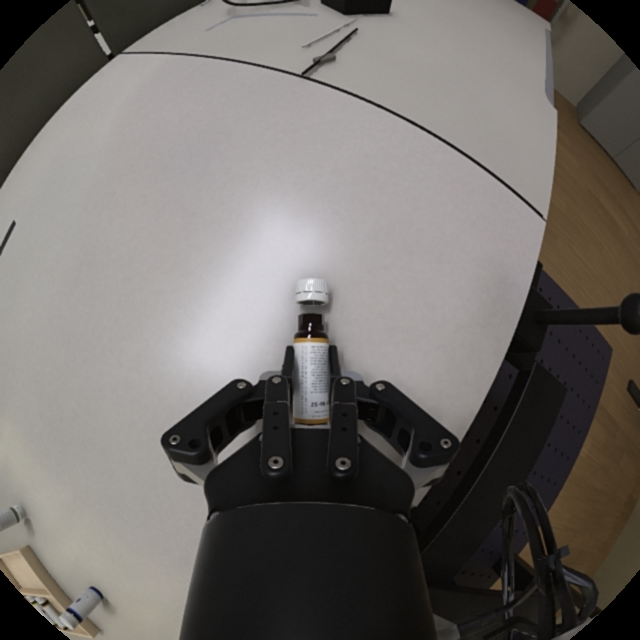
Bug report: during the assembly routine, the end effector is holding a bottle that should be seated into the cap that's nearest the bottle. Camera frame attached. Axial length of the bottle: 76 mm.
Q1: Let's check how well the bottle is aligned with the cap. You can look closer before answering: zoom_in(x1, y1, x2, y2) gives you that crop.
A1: zoom_in(260, 260, 400, 400)
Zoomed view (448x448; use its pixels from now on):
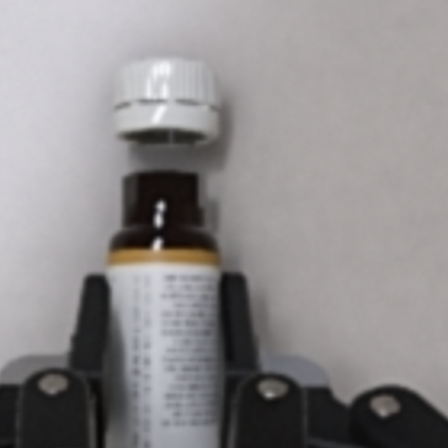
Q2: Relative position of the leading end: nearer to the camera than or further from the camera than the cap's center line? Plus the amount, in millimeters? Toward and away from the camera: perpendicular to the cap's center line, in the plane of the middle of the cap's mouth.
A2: Can't tell exactly from this view: probably between 14.0 mm nearer and 2.0 mm further. A closer look or another angle would help.
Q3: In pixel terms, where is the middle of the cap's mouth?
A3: (165, 137)
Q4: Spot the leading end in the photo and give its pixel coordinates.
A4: (164, 177)
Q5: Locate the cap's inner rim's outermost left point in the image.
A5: (122, 136)
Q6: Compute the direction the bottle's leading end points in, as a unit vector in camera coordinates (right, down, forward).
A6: [0.00, -0.99, 0.17]
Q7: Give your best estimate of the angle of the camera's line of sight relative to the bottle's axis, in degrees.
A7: 79.2
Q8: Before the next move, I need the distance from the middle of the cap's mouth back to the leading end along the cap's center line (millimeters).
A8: 8.9
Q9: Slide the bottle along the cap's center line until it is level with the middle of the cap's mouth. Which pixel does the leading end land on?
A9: (165, 136)
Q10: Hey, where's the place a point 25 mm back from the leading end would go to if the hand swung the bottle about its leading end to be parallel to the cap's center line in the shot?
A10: (163, 295)
